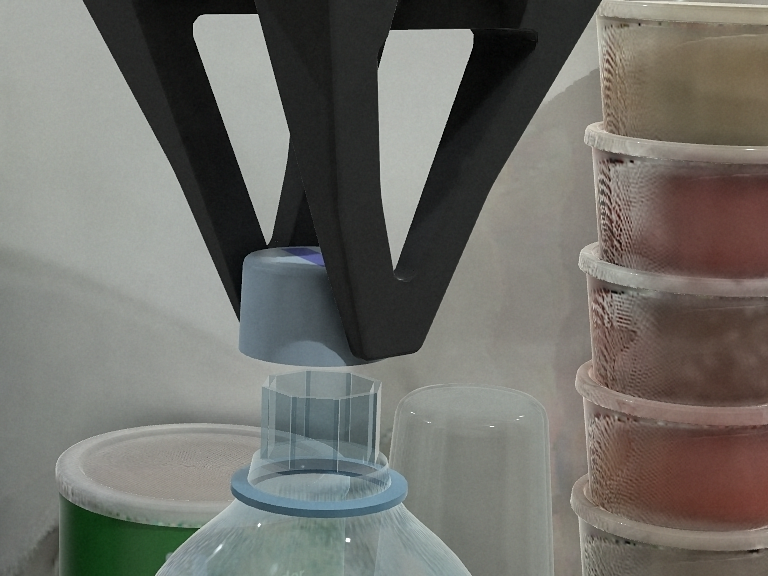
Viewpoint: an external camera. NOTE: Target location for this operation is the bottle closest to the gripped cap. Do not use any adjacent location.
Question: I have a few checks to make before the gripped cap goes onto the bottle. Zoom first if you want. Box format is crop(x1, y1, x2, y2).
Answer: crop(210, 210, 440, 440)
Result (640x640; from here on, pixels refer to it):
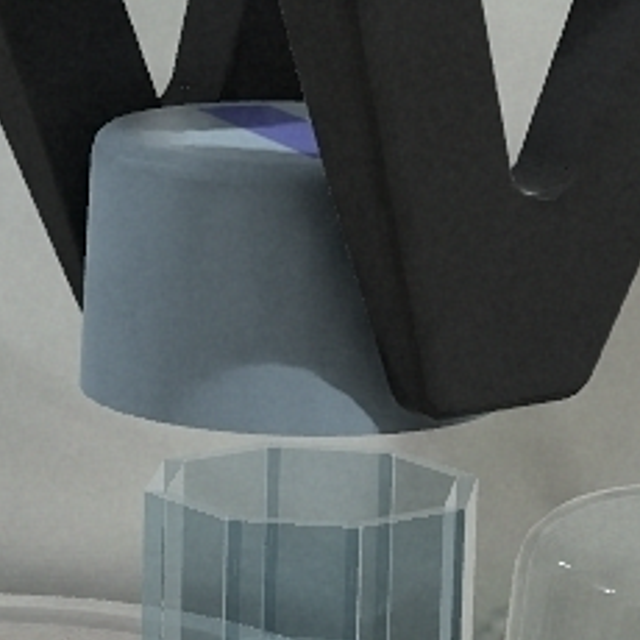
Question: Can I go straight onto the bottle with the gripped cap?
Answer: Not yet. Move the gripped cap 1.4 mm to the right and 4.1 mm toward the viewer. Then slide it straight on.
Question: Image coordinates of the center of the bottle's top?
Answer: (312, 483)
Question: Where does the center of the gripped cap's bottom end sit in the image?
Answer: (293, 388)
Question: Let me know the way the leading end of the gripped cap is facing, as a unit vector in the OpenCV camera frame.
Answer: [-0.04, 0.98, 0.18]
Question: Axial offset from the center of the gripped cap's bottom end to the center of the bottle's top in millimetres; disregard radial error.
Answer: 5.4 mm
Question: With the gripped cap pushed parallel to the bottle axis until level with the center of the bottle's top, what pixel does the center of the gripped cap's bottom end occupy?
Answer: (291, 467)
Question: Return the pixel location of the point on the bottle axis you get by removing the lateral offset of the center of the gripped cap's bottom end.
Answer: (314, 403)
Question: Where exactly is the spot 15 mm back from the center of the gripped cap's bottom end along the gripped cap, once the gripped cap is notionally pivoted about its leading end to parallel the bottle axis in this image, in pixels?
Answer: (299, 168)
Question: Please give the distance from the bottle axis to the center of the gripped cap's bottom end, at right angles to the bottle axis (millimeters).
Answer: 4.4 mm
